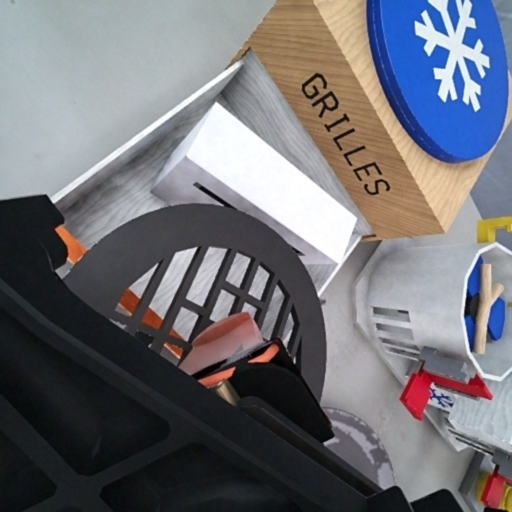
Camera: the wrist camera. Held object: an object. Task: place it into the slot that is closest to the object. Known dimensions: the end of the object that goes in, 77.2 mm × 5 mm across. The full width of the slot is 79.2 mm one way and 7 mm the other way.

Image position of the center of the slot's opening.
(253, 222)
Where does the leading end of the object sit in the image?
(268, 228)
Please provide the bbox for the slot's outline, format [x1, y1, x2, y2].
[197, 185, 302, 253]
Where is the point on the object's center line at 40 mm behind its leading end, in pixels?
(242, 293)
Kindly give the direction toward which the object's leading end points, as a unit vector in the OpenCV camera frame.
[0.34, -0.87, 0.36]
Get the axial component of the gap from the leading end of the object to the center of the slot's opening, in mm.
6.8 mm
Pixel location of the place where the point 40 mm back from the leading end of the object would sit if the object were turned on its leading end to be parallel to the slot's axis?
(238, 293)
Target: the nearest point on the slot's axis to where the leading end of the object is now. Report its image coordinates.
(249, 232)
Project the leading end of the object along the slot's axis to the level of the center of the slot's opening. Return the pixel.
(272, 217)
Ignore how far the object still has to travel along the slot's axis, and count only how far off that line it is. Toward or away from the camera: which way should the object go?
Away from the camera
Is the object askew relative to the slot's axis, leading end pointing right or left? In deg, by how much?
Left, 2 degrees
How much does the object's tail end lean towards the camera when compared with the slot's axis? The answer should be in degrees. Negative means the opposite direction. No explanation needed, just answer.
6
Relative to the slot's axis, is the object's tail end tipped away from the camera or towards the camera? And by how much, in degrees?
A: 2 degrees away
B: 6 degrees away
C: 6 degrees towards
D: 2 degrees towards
C
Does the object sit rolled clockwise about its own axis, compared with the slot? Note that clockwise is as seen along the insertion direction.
Yes
